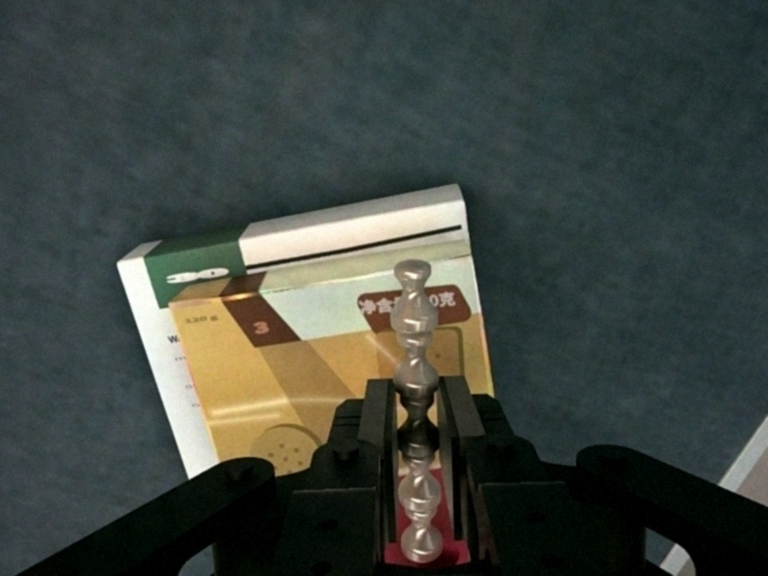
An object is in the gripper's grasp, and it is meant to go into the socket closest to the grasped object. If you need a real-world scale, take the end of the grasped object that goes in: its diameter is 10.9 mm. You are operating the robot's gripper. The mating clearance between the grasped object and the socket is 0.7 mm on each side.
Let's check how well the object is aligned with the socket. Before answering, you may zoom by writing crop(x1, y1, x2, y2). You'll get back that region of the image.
crop(320, 396, 500, 576)
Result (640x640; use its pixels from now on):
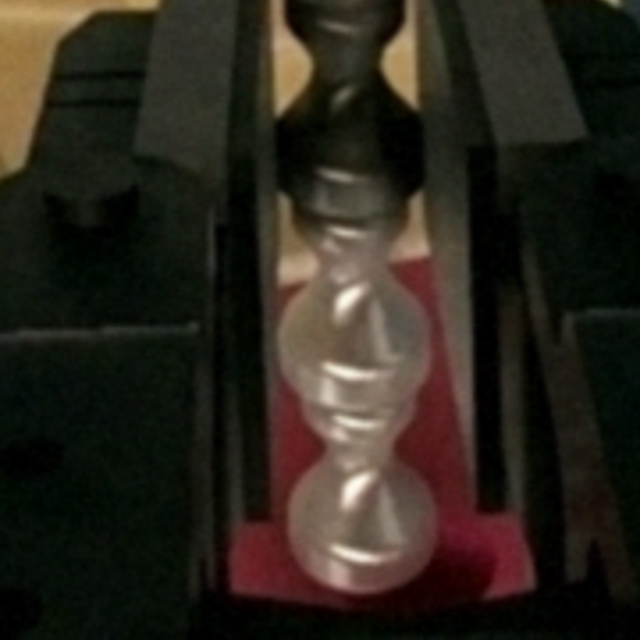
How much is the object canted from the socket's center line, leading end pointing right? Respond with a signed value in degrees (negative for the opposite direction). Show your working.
Leading end at [363, 546]
30 mm back along its center line: [351, 202]
If it were straight, that would be at [290, 208]
The difference has a component of 61.2 px right
At about 14.25 px/mm, that's 61.2 / 14.25 = 4.3 mm
Its tail end leans asin(4.3 / 30) = 8° that way, so its leading end points left
Answer: -8
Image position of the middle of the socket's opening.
[415, 566]
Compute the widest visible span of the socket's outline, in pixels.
166
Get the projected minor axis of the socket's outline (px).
121
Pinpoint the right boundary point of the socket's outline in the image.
[496, 548]
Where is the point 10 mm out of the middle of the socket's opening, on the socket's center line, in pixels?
[393, 458]
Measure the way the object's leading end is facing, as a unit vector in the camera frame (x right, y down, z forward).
[0.05, 0.94, 0.33]
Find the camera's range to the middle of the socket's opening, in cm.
18.4 cm
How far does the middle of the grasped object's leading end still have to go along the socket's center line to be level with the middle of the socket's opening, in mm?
2.3 mm
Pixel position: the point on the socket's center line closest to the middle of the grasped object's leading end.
[410, 541]
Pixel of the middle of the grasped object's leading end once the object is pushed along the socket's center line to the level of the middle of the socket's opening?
[368, 570]
